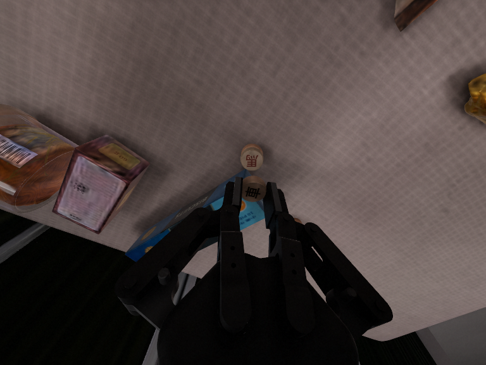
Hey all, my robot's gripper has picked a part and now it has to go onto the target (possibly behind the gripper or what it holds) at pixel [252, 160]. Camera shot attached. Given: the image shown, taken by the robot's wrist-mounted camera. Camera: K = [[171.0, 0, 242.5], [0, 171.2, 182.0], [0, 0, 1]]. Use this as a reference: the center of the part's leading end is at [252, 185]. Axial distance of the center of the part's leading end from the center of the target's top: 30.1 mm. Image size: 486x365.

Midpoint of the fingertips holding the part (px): [253, 191]
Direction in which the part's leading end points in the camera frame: [0.03, -0.60, 0.80]
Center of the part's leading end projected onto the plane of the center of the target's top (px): [252, 171]
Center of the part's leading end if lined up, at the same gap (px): [252, 173]
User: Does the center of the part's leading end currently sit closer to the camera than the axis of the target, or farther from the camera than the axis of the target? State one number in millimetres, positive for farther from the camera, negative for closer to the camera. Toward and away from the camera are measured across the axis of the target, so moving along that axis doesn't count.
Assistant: +13
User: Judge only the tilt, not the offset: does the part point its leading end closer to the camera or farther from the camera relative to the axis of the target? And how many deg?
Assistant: Closer, 6.5°
